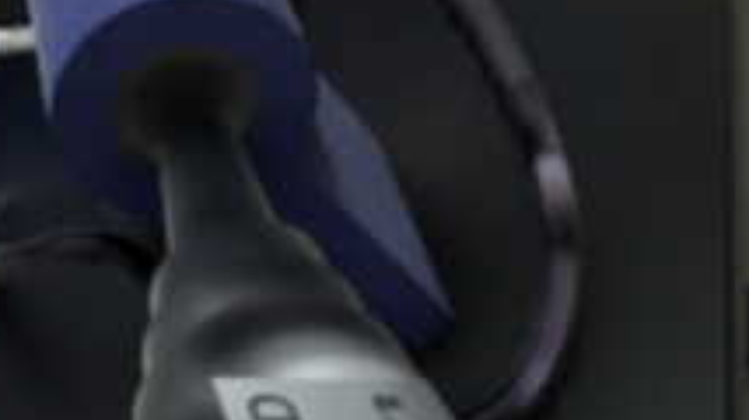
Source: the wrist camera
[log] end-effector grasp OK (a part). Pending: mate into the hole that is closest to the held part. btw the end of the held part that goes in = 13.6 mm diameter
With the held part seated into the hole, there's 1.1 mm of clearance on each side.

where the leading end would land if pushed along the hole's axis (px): (196, 144)
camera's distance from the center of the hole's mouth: 17.0 cm
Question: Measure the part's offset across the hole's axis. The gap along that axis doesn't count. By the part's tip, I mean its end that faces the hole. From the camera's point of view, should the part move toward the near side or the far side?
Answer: Toward the near side.
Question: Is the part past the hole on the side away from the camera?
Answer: Yes
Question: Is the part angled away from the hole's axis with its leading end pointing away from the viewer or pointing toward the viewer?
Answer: away
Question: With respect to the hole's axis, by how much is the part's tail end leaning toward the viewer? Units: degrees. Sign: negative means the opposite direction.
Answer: 4
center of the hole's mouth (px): (186, 114)
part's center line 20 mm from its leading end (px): (226, 244)
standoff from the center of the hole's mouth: 1.2 mm
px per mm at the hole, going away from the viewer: 6.8
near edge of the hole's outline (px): (171, 61)
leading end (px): (197, 150)
